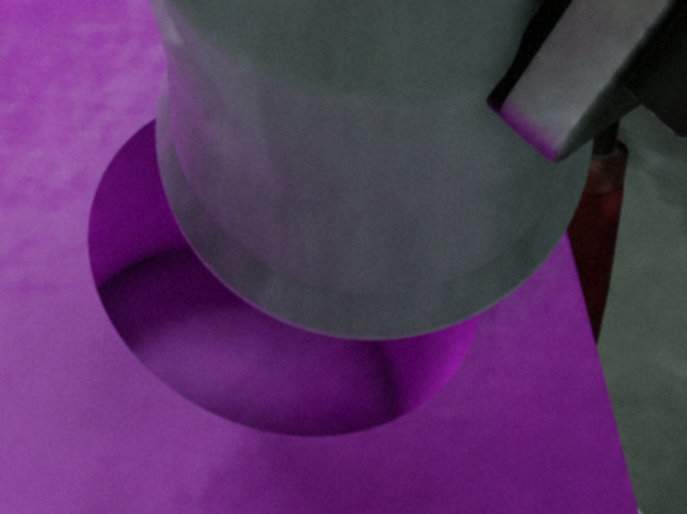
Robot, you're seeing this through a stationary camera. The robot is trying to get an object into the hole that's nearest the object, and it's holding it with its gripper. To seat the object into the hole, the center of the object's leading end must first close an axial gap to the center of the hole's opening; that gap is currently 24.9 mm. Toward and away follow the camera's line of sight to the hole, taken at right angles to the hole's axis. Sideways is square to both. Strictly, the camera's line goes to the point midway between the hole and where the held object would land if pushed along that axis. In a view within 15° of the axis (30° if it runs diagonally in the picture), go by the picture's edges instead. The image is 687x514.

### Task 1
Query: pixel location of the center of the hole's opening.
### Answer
[289, 254]
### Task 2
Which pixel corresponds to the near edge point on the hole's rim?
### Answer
[217, 415]
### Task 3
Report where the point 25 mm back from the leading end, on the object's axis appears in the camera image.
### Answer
[378, 20]
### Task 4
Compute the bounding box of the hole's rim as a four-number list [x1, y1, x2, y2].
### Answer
[89, 90, 481, 436]
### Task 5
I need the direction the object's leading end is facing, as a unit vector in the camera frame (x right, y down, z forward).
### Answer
[0.05, 0.18, 0.98]
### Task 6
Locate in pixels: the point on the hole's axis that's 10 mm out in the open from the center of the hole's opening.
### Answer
[310, 206]
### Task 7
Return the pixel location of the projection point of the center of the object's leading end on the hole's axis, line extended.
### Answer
[346, 123]
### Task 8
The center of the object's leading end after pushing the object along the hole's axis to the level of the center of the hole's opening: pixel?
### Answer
[312, 266]
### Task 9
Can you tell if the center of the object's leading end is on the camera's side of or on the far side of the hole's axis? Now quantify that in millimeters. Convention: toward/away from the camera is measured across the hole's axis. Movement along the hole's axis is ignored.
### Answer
Camera's side, 0.1 mm
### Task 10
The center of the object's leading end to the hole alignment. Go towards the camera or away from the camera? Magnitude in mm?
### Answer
Away, 0.1 mm
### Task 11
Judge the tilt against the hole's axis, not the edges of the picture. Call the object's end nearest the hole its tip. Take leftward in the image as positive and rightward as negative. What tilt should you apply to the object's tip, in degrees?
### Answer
9°
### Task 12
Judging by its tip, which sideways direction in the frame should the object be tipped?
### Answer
Left
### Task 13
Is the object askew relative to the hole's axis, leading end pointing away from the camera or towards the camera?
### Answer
Away
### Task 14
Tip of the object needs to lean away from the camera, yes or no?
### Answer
No
